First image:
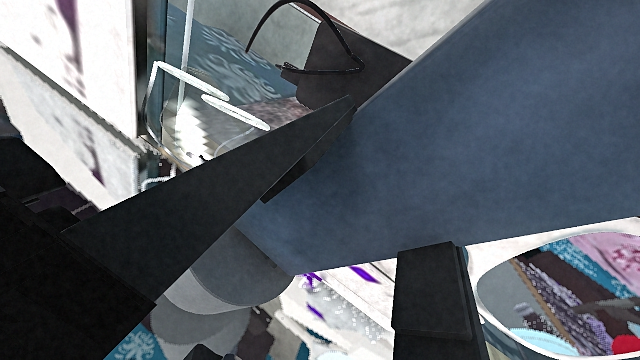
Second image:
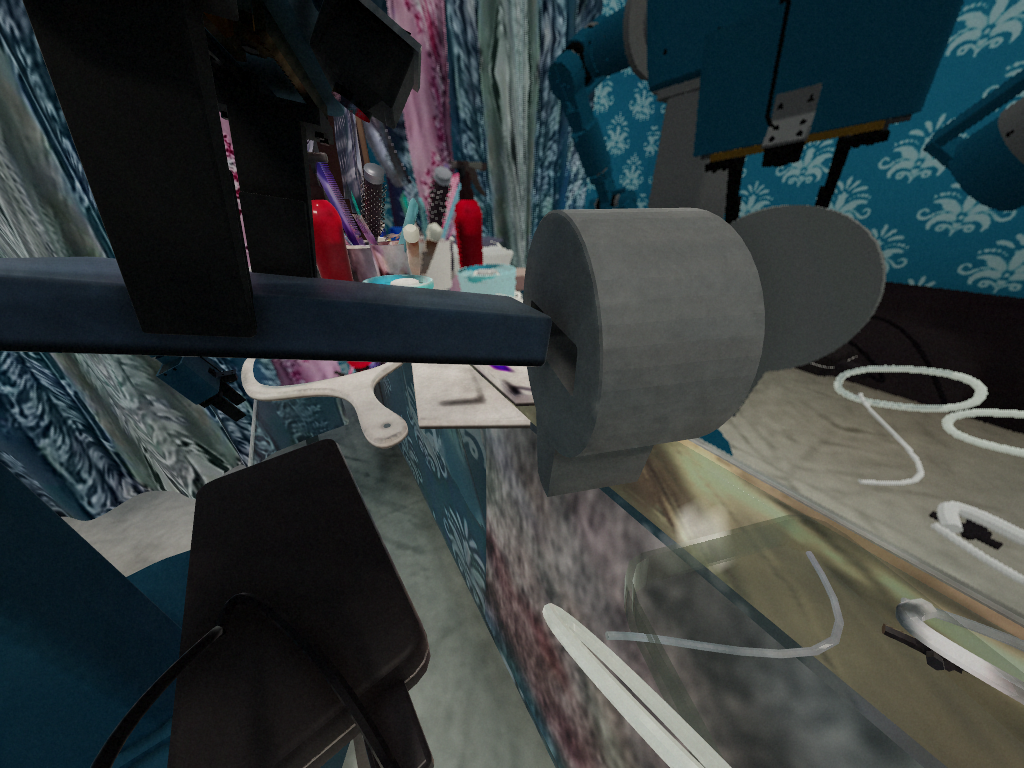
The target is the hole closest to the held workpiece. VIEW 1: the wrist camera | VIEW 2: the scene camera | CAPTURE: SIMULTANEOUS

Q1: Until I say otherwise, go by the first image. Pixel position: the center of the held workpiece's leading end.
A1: (267, 240)
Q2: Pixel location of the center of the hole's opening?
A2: (257, 229)
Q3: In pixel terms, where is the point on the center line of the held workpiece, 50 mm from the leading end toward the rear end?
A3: (306, 222)
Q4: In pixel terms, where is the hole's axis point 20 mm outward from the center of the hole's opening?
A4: (272, 221)
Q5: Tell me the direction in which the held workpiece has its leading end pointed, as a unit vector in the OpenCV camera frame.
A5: [-0.65, 0.42, 0.64]
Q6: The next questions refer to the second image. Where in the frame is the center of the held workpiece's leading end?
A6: (527, 326)
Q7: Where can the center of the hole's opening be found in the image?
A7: (548, 340)
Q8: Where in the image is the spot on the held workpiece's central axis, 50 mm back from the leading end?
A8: (416, 318)
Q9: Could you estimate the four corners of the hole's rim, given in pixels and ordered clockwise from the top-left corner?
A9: (531, 299), (577, 347), (572, 398), (530, 337)
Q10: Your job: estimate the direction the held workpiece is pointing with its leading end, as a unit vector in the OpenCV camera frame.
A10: [0.96, 0.01, 0.29]
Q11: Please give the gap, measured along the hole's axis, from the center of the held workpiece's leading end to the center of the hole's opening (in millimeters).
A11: 7 mm
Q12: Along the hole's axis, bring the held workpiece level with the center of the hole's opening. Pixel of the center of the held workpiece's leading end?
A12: (542, 325)
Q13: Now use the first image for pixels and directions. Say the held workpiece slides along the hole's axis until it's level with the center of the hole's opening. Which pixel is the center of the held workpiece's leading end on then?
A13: (262, 242)
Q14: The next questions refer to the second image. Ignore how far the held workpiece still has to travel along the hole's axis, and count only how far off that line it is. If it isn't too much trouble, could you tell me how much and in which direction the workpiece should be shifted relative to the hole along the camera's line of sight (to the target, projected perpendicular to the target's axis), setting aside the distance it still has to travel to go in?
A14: 8 mm toward the camera
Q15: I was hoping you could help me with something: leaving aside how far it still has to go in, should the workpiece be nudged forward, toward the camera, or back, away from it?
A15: forward
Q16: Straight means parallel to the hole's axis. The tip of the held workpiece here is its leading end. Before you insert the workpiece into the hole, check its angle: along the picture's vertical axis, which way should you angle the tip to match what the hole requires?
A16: Up
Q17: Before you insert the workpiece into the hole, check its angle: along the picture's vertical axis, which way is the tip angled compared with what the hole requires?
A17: Down
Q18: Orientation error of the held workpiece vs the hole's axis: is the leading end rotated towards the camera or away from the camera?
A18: away
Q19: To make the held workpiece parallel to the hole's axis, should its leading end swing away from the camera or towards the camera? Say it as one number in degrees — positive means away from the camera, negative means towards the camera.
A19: -6
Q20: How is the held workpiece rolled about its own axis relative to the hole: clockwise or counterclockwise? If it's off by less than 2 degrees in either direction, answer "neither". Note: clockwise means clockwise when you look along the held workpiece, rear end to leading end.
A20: counterclockwise
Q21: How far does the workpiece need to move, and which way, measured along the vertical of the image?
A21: 7 mm toward the bottom
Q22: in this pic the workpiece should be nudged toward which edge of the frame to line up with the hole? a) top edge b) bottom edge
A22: b
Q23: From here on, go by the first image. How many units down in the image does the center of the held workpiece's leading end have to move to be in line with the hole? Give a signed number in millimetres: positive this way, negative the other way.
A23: -11
